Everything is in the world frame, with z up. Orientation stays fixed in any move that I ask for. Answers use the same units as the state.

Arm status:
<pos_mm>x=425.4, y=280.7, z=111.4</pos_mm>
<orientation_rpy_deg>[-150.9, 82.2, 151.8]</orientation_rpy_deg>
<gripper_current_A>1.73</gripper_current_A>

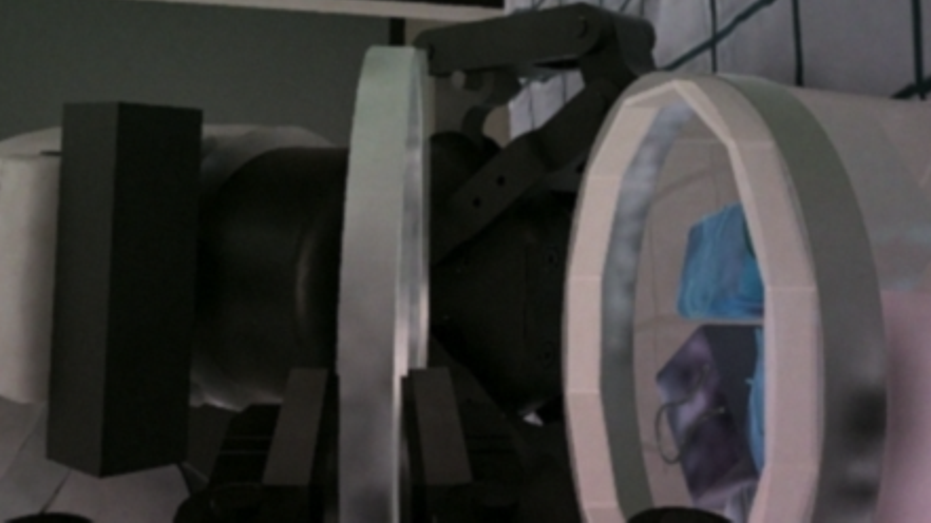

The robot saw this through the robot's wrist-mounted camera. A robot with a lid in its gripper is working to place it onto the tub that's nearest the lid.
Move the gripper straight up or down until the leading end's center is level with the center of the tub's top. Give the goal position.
x=425.4, y=280.7, z=72.3
